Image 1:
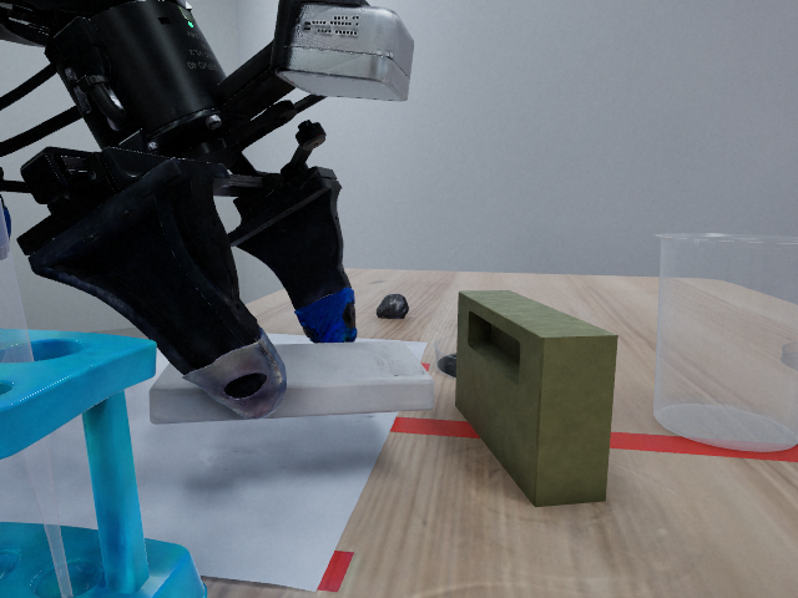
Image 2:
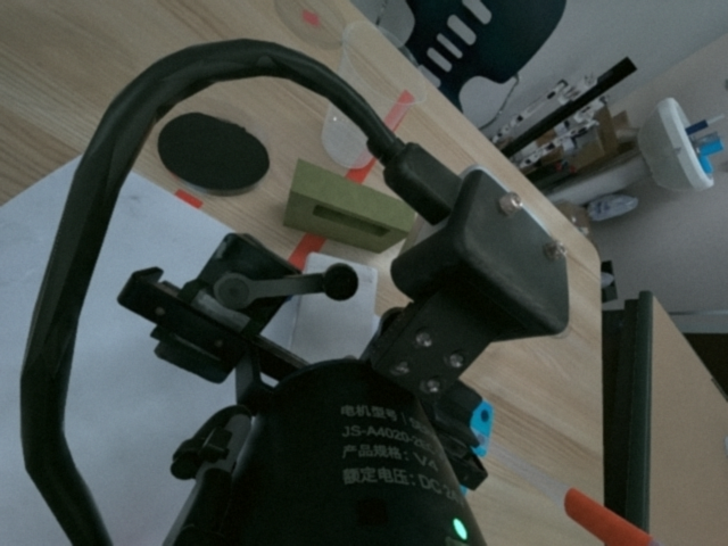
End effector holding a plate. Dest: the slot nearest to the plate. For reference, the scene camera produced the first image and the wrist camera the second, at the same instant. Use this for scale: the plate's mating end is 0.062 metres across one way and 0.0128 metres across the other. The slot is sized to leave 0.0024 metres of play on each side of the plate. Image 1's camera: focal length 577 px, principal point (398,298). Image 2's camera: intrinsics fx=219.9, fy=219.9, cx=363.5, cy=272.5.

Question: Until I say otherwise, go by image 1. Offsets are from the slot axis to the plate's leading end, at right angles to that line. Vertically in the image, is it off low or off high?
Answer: Low
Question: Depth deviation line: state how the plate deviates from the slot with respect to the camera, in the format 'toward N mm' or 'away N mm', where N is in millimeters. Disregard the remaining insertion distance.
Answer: away 1.5 mm
